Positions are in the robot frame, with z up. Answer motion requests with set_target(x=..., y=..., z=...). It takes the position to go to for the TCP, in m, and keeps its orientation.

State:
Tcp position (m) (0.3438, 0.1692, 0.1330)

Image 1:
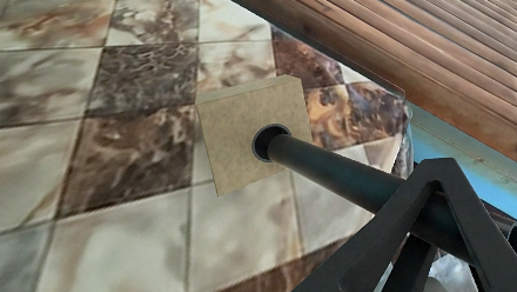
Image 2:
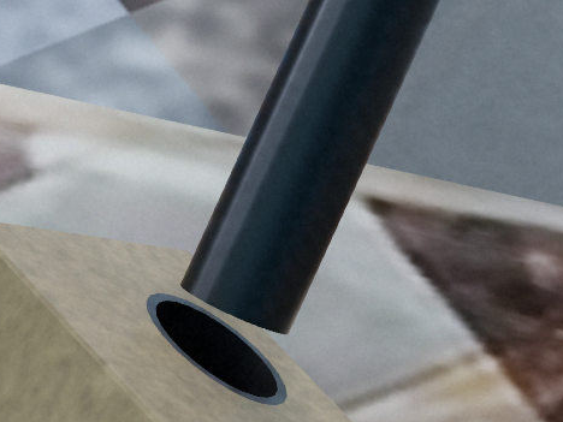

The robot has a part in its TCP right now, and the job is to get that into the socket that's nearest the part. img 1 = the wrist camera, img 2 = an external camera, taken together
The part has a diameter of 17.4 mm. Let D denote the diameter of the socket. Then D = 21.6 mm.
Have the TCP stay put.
set_target(x=0.3438, y=0.1692, z=0.1330)
